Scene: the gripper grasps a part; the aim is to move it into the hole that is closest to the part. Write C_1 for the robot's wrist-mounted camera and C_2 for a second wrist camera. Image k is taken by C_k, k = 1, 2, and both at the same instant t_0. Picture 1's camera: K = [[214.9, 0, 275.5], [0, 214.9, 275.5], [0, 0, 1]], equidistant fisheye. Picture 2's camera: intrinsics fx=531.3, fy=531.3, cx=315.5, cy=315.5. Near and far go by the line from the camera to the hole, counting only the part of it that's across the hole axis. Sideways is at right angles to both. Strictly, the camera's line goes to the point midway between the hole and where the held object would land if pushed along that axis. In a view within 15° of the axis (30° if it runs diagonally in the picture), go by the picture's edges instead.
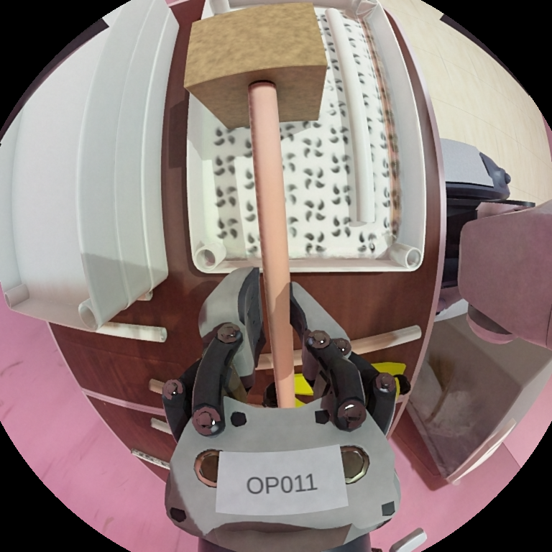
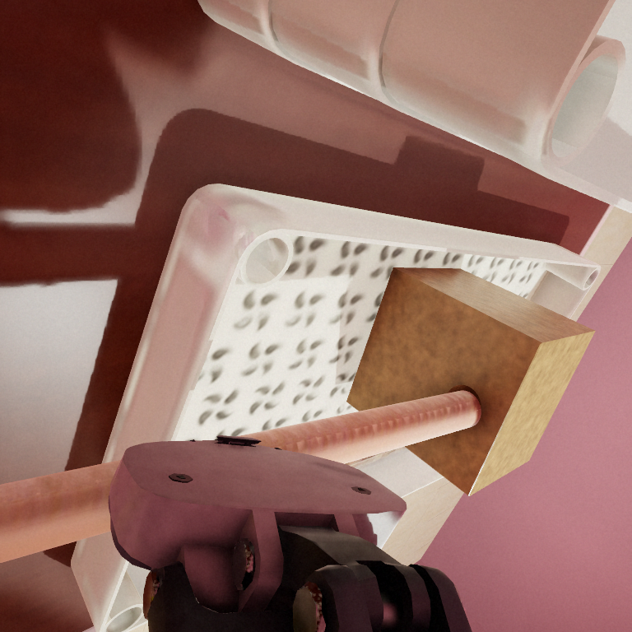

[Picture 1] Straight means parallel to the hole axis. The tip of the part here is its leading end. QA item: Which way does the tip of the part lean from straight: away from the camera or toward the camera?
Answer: The tip leans 4.5° toward the camera.
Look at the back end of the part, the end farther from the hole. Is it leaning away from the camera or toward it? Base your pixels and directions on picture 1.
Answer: Away
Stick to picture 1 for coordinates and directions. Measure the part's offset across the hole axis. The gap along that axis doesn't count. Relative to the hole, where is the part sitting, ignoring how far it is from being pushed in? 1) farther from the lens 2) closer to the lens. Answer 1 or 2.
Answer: 2
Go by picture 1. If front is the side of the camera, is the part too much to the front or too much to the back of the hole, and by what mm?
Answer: Too much to the front, 2.6 mm.
